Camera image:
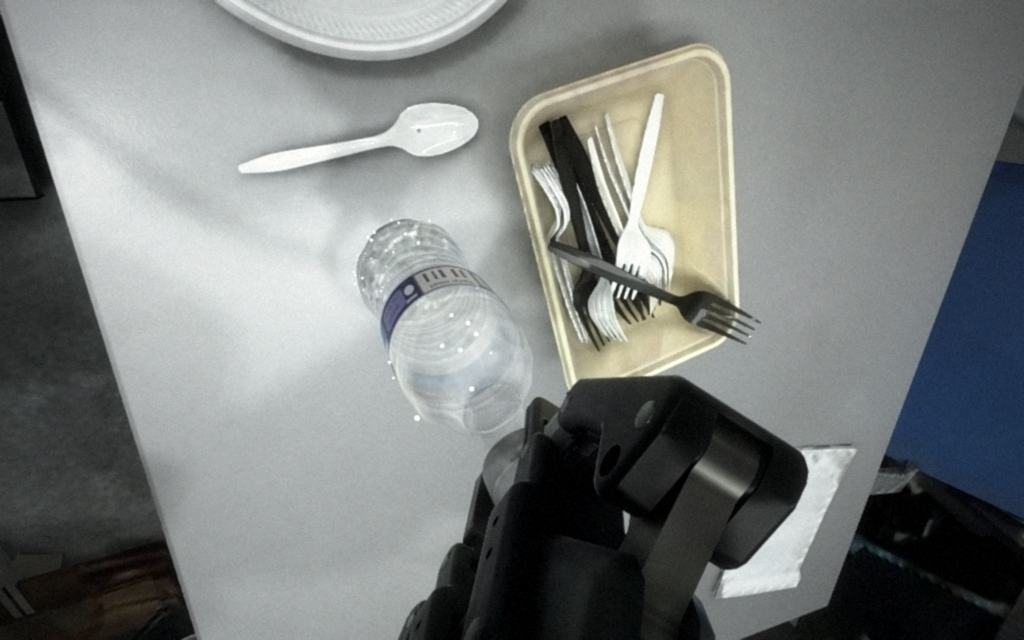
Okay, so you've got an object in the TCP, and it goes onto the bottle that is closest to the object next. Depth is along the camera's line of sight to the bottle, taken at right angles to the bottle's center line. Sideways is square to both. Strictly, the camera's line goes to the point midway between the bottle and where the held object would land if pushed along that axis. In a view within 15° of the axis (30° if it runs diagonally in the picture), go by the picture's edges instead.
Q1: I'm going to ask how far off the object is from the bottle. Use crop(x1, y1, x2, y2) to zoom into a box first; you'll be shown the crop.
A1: crop(430, 350, 610, 530)
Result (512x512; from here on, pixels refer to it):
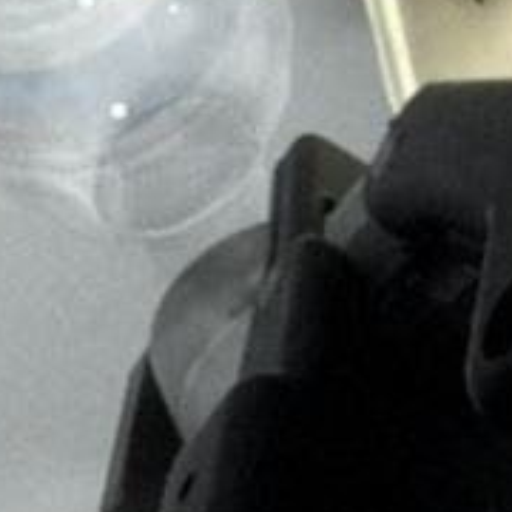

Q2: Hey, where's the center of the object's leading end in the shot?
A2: (264,313)

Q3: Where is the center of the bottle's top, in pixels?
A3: (202,210)

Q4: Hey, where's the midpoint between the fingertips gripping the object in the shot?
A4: (284,290)

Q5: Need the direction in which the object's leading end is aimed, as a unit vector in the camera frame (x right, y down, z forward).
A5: [-0.33, -0.46, 0.82]

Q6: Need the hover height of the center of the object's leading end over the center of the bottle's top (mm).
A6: 22.2 mm

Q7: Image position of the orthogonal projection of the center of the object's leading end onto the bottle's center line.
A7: (263,314)

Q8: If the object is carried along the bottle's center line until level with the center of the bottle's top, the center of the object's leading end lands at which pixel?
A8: (203,210)

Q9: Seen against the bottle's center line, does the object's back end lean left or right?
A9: left

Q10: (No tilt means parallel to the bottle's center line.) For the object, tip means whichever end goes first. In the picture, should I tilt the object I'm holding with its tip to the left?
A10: Yes

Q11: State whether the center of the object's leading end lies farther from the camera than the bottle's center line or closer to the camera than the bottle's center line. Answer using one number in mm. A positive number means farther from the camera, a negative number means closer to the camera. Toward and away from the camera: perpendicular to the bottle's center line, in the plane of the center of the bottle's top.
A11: 0.0

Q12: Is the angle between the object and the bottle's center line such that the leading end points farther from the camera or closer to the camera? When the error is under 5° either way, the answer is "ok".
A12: ok

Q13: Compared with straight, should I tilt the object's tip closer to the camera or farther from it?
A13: Farther from the camera.
